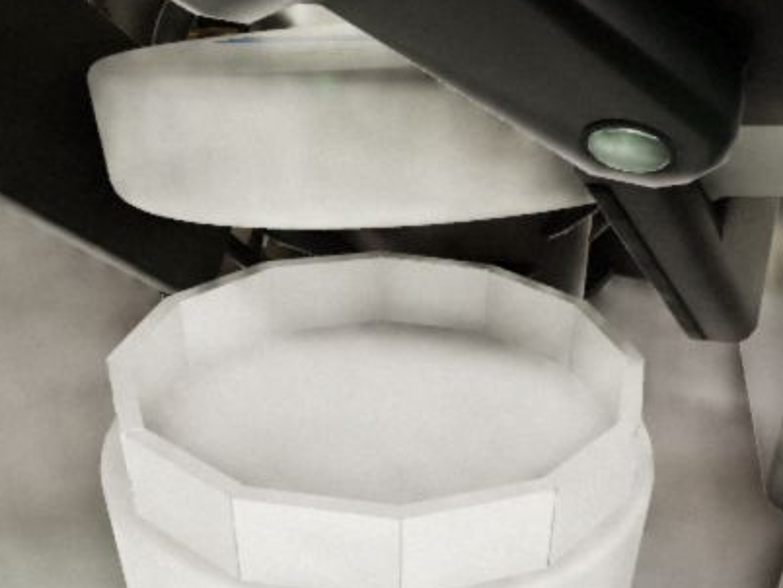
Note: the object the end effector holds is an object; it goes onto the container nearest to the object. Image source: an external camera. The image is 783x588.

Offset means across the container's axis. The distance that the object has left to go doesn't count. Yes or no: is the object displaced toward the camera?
No
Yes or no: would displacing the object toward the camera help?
Yes
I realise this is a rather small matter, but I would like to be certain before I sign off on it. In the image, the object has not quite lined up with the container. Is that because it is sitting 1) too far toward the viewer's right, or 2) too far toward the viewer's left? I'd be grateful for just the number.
1
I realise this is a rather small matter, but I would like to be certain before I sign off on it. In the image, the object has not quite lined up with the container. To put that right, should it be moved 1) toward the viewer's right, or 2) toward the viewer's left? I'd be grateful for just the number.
2
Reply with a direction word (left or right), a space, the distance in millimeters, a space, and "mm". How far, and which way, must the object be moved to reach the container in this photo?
left 4 mm
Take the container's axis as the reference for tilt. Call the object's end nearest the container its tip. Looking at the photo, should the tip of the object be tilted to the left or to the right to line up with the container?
To the left.
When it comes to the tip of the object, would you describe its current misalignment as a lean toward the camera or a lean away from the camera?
Toward
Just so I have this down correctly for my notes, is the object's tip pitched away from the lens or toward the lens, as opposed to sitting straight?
Toward
